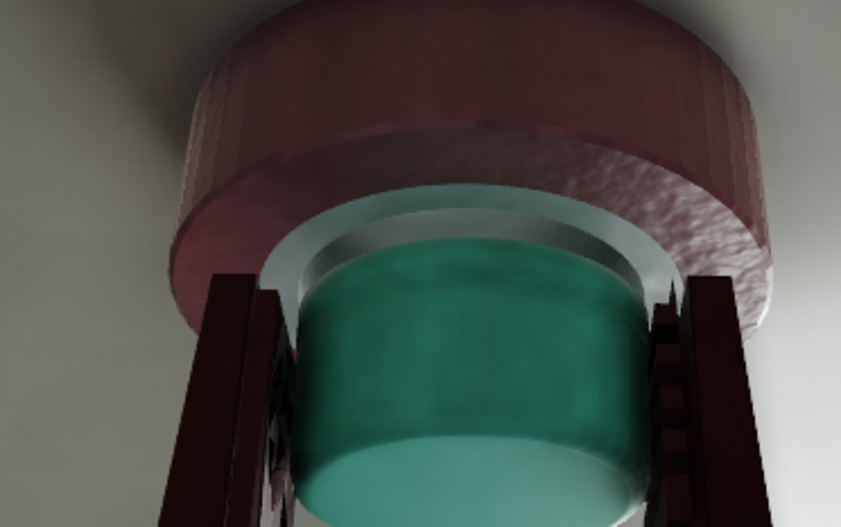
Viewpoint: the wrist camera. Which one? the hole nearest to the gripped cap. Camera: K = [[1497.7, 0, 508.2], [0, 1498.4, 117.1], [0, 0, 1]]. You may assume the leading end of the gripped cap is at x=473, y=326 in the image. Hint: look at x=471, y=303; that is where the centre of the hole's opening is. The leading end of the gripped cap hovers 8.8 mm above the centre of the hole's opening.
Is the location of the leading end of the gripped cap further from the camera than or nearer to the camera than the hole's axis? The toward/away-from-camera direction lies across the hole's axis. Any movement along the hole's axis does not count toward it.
Nearer
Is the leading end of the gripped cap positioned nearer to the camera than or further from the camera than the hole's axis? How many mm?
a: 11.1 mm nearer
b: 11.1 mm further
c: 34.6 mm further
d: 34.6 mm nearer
a
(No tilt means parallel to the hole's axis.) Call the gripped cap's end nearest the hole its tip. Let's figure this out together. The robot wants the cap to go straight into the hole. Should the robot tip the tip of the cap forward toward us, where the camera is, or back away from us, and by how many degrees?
Back away from us, 2 degrees.
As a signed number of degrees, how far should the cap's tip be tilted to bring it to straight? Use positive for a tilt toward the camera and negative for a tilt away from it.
-2°
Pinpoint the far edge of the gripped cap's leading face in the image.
x=471, y=399
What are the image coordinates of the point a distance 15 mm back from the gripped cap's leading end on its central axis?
x=471, y=476
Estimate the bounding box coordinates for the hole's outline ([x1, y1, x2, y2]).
[297, 208, 643, 383]
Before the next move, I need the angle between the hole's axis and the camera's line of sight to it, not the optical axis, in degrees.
60°
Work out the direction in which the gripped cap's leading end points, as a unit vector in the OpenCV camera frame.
[0.00, -0.82, 0.57]
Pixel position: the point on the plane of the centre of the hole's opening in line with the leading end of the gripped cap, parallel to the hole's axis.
x=475, y=247
